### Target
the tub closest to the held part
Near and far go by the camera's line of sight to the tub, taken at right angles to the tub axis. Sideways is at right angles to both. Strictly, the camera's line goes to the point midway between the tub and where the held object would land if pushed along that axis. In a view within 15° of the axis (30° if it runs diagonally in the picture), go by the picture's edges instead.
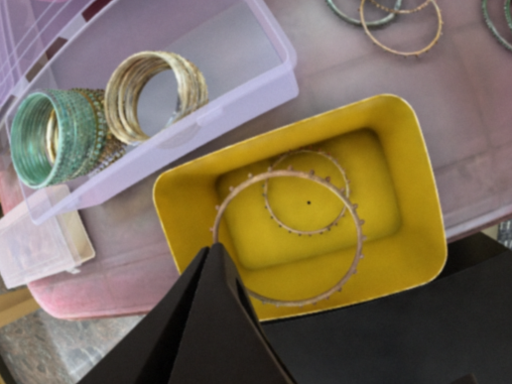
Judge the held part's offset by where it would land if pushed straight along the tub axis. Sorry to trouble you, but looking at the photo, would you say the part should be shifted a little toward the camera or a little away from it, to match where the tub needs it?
toward
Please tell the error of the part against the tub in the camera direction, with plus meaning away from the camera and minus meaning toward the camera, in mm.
+2 mm
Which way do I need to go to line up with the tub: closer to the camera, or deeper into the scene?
Closer to the camera.
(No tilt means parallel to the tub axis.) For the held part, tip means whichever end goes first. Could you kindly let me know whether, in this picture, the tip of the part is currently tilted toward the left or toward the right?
The tip is tilted toward the left.
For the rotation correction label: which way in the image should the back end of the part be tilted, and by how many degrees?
Left, 8°
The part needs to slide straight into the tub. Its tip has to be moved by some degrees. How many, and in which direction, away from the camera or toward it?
7 degrees, away from the camera.
